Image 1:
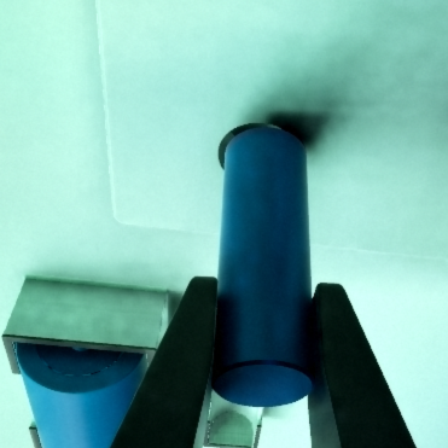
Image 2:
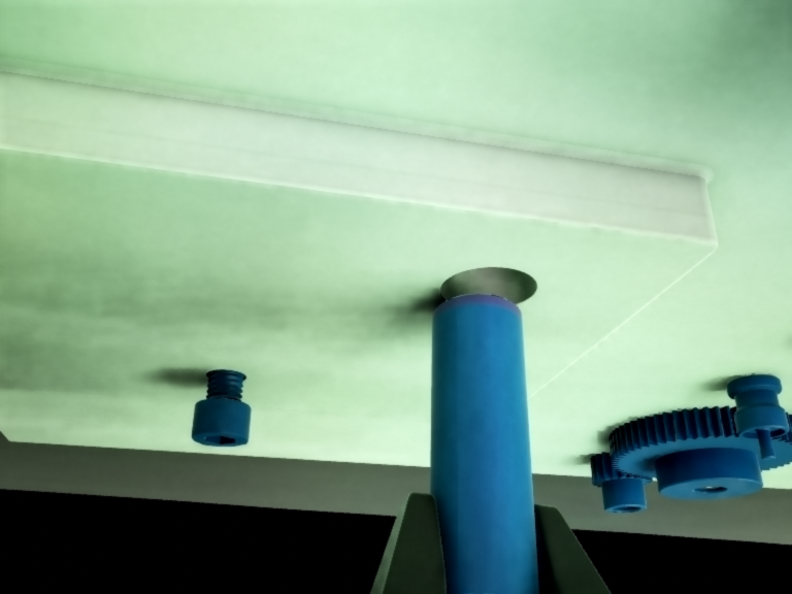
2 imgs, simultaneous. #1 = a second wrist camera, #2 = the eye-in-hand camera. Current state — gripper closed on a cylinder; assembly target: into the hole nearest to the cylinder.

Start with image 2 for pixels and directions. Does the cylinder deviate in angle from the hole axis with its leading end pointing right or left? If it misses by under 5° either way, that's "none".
none
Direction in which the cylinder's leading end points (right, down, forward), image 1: [-0.03, -0.79, 0.61]
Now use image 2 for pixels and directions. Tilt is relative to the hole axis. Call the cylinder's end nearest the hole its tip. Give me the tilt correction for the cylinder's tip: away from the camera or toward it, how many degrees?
Toward the camera, 7°
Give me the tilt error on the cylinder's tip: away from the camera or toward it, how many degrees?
Away from the camera, 7°
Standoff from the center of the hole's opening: 0.004 m
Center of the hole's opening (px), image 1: [259, 157]
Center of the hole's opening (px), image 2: [488, 290]
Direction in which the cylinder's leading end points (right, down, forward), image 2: [0.04, -0.85, 0.53]
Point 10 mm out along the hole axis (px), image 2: [490, 342]
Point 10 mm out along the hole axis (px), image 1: [256, 189]
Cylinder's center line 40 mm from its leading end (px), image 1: [263, 332]
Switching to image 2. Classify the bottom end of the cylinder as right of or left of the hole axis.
Left
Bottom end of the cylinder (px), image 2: [476, 315]
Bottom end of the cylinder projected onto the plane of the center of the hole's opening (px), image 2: [476, 297]
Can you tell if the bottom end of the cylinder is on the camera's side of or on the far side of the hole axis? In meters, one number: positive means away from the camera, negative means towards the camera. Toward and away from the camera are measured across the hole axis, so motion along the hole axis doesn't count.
0.003
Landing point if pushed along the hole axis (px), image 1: [266, 144]
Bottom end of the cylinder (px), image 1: [266, 155]
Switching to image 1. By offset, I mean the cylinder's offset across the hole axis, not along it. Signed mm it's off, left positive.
-1 mm
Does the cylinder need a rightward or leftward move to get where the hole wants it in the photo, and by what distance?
Leftward, 1 mm
